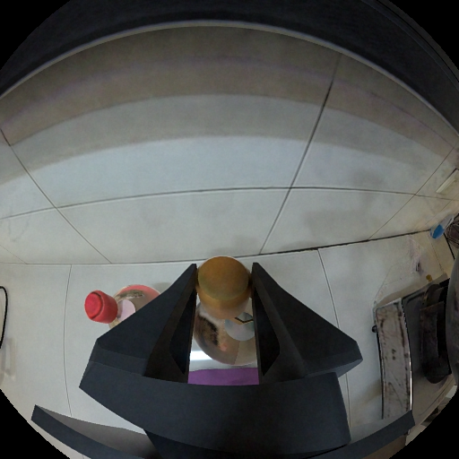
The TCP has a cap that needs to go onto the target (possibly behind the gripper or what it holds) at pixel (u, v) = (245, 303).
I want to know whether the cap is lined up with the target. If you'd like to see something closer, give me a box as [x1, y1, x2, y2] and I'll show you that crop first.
[170, 230, 320, 380]
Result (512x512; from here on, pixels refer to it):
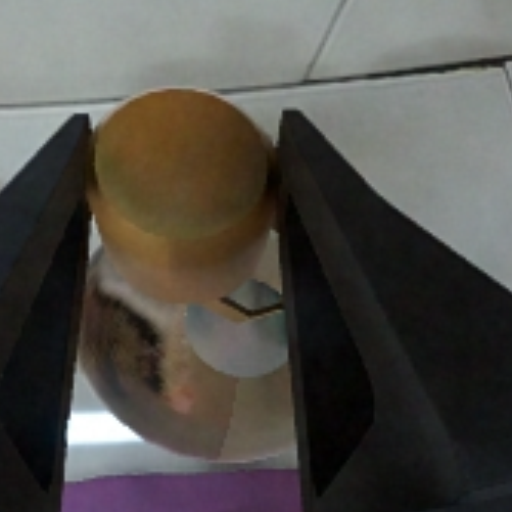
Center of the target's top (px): (258, 250)
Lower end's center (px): (184, 226)
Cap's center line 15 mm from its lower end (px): (187, 195)
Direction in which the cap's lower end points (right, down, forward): [-0.06, 0.67, 0.74]
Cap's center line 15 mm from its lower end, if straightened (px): (187, 210)
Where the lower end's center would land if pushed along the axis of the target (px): (183, 229)
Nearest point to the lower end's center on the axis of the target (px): (261, 247)
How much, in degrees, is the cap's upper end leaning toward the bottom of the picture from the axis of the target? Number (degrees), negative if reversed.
-11
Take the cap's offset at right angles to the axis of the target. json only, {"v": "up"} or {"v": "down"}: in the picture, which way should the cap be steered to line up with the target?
{"v": "down"}
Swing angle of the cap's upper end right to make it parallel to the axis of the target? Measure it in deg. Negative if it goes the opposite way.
0
